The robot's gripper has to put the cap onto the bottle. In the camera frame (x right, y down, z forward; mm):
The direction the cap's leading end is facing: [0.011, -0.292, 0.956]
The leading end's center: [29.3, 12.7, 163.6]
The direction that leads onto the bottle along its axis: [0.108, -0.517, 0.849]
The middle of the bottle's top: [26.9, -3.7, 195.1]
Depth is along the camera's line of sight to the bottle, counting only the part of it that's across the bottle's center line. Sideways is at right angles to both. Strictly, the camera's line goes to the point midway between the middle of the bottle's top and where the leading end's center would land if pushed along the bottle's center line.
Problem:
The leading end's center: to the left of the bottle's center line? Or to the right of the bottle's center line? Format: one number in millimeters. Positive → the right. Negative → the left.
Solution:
6.4

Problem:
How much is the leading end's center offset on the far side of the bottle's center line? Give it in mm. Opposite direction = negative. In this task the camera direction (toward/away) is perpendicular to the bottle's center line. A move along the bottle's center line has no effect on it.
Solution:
-1.7

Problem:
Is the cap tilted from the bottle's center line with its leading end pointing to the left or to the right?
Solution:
Left

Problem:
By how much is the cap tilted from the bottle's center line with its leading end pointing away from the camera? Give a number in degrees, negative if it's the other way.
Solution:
14
